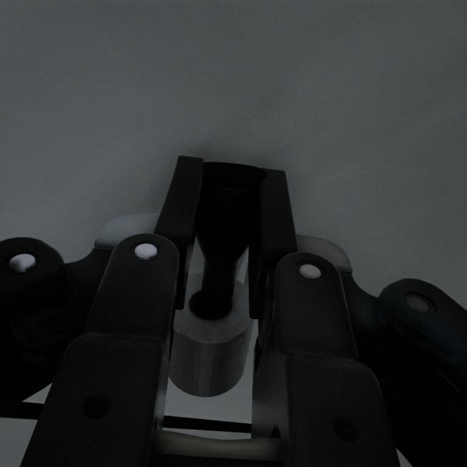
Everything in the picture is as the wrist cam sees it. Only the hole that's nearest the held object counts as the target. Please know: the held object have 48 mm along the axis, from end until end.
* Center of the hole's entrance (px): (210, 303)
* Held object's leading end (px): (217, 292)
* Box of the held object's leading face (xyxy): [201, 281, 233, 305]
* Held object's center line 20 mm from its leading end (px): (222, 248)
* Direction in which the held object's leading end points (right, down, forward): [-0.11, 0.78, 0.62]
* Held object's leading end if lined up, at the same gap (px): (210, 303)
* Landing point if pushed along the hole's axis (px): (217, 293)
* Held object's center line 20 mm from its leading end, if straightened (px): (222, 248)
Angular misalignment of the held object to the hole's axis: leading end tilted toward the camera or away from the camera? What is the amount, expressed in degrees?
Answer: 1 deg away
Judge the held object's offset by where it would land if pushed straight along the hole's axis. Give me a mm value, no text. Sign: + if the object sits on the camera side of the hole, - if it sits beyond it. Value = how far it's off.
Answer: -5
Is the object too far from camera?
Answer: Yes
